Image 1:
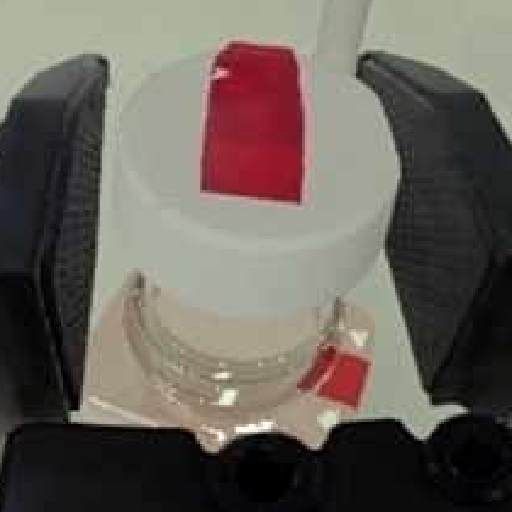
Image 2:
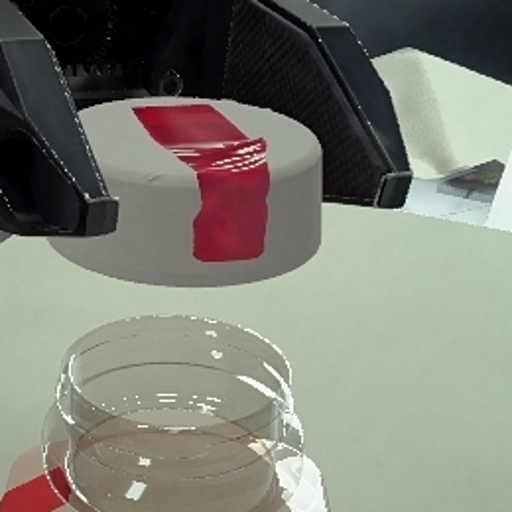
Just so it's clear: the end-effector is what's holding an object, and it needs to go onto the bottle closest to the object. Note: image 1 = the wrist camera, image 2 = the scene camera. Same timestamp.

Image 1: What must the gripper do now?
Move the object 2 mm further from the camera. Then guide it straight on.
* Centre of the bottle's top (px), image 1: (241, 275)
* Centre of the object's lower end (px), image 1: (252, 200)
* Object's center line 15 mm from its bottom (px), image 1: (262, 127)
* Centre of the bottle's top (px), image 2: (176, 366)
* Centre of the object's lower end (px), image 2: (181, 229)
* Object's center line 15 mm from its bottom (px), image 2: (186, 130)
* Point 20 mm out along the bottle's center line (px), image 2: (182, 246)
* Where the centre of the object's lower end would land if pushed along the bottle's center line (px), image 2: (175, 360)
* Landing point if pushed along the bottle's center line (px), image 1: (239, 283)
